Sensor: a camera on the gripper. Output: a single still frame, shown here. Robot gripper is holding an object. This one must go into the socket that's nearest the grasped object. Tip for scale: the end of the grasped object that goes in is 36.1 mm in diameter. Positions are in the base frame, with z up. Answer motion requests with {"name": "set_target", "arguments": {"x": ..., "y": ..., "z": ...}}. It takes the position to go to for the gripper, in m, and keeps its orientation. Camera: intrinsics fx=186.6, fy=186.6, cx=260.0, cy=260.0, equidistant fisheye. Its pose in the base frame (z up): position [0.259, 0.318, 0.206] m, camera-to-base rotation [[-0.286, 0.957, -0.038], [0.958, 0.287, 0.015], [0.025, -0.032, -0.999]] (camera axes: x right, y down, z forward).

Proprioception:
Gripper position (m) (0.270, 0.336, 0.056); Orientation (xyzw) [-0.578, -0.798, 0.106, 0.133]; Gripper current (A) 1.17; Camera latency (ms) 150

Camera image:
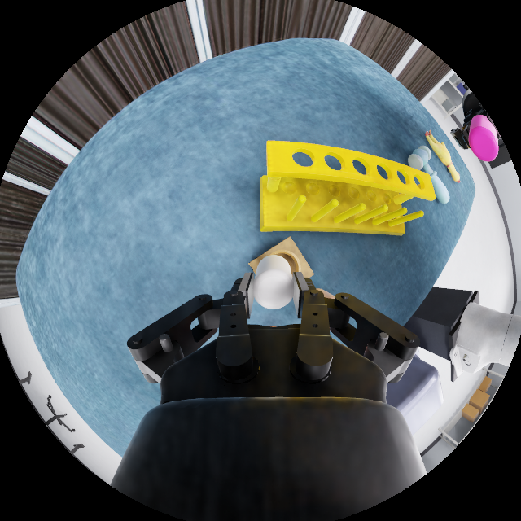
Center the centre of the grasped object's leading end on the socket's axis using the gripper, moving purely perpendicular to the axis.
{"name": "set_target", "arguments": {"x": 0.264, "y": 0.346, "z": 0.056}}
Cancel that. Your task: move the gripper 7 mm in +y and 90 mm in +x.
{"name": "set_target", "arguments": {"x": 0.360, "y": 0.343, "z": 0.056}}
